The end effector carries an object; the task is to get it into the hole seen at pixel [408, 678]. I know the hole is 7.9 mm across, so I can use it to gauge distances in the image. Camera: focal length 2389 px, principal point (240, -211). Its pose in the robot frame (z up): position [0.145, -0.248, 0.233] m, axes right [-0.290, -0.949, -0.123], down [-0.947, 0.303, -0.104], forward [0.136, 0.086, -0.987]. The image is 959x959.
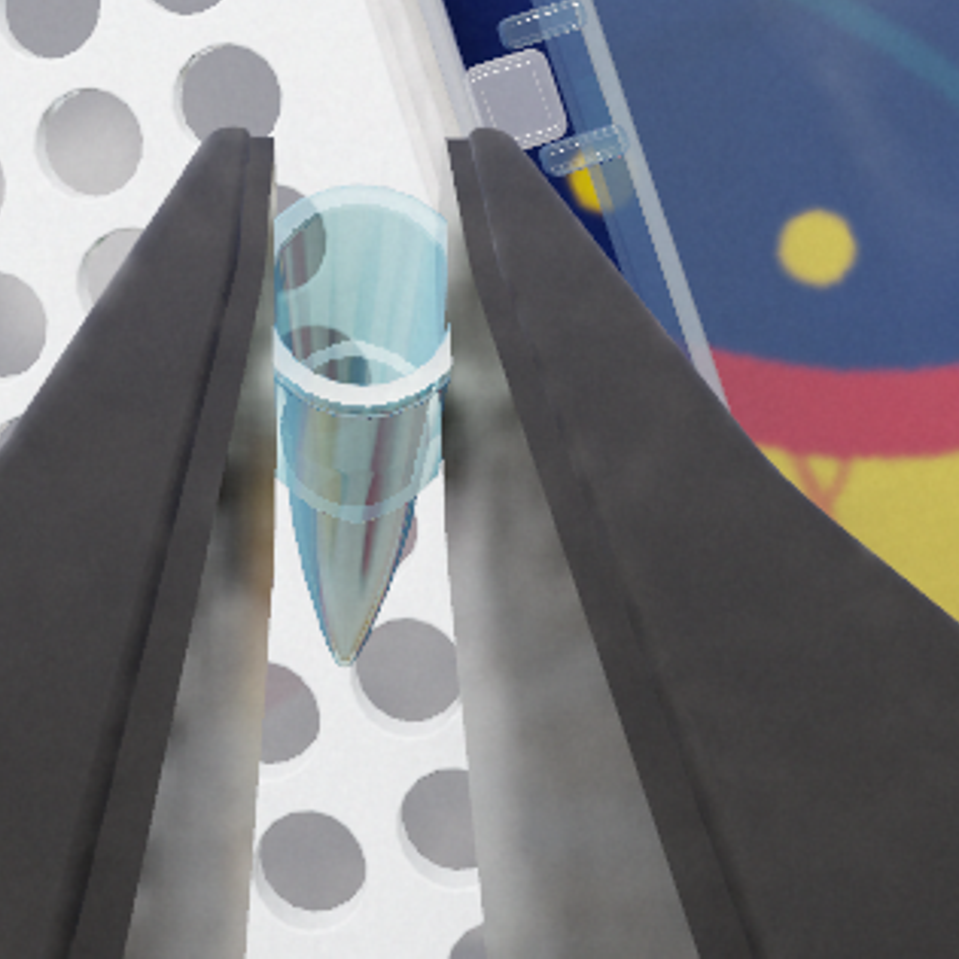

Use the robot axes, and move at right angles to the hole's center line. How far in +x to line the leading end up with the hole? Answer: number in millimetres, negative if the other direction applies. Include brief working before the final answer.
Move right ≈ 3.9 mm, along [-0.29, -0.96, 0.00]
Move down in the image ≈ 3.1 mm, along [-0.96, 0.29, 0.00]
x: 3.9 × -0.29 + 3.1 × -0.96 = -4.1 mm
Final answer: -4.1

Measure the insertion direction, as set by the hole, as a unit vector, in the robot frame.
[0.00, 0.00, -1.00]

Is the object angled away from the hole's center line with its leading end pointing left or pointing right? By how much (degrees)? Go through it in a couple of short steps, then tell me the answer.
Leading end at (344, 656)
50 mm back along its center line: (354, 442)
If it were straight, that would be at (258, 930)
The difference has a component of 87.5 px right
At about 20.88 px/mm, that's 87.5 / 20.88 = 4.2 mm
Its back end leans asin(4.2 / 50) = 5° that way, so its leading end points left
Final answer: Left, 5°

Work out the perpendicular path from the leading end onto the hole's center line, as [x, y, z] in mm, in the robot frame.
[-4.1, -2.8, 0.0]

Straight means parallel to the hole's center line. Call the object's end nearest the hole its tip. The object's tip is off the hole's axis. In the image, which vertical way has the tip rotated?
Down

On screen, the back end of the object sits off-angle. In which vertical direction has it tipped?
Up

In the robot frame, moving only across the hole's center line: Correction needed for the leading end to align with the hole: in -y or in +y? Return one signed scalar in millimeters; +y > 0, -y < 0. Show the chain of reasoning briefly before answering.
Move right ≈ 3.9 mm, along [-0.29, -0.96, 0.00]
Move down in the image ≈ 3.1 mm, along [-0.96, 0.29, 0.00]
y: 3.9 × -0.96 + 3.1 × 0.29 = -2.8 mm
Final answer: -2.8

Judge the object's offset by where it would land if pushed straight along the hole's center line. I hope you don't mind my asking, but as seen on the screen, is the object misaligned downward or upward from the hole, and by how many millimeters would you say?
Upward, 3.1 mm

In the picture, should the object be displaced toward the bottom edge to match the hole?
Yes

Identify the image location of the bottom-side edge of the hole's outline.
(408, 737)

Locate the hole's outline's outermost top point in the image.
(407, 619)

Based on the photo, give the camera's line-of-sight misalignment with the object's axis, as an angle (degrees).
11°

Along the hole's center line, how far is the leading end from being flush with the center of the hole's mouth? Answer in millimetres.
Unclear from nearly end-on: roughly 0 to 18 mm. A look from the side would settle it.

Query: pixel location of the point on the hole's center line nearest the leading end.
(402, 706)
